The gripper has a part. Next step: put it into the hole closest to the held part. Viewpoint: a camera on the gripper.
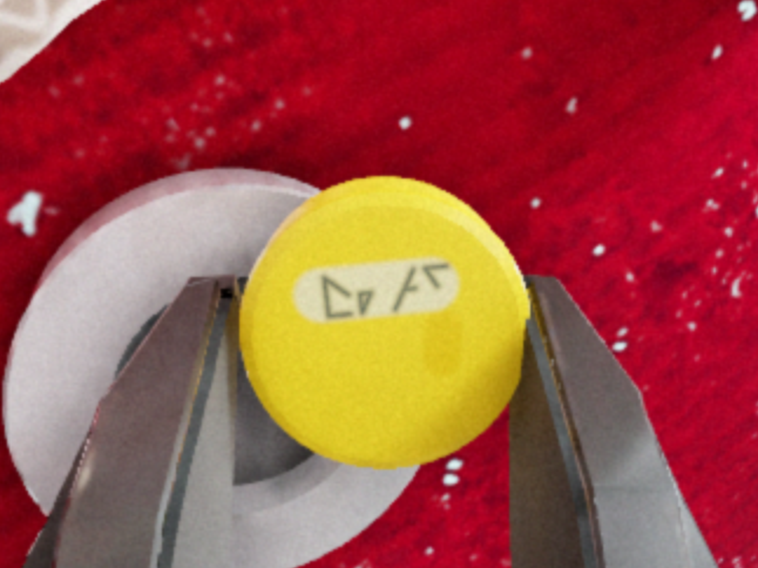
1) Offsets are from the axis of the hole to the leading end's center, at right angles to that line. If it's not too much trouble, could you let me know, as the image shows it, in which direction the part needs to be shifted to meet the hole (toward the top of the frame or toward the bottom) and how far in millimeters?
Toward the bottom of the frame, 12.5 mm

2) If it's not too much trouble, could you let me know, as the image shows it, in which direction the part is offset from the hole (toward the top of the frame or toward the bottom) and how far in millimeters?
Toward the top of the frame, 12.5 mm

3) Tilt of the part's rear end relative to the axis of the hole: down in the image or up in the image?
Up

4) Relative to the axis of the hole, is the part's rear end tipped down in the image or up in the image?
Up

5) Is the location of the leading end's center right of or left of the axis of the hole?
Right

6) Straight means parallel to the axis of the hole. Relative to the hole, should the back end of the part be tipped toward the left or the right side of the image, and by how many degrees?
Toward the right side, 16 degrees

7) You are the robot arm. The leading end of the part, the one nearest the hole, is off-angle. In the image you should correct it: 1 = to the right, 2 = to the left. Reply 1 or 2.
2
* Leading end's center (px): (385, 309)
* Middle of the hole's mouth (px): (250, 400)
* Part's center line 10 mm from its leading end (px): (388, 333)
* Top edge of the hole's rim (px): (238, 278)
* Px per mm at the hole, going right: 8.2
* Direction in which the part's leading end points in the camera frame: [-0.10, -0.26, 0.96]
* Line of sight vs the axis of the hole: 25°
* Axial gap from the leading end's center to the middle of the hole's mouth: 7.5 mm
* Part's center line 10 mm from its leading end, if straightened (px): (413, 337)
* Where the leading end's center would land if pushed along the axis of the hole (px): (367, 292)
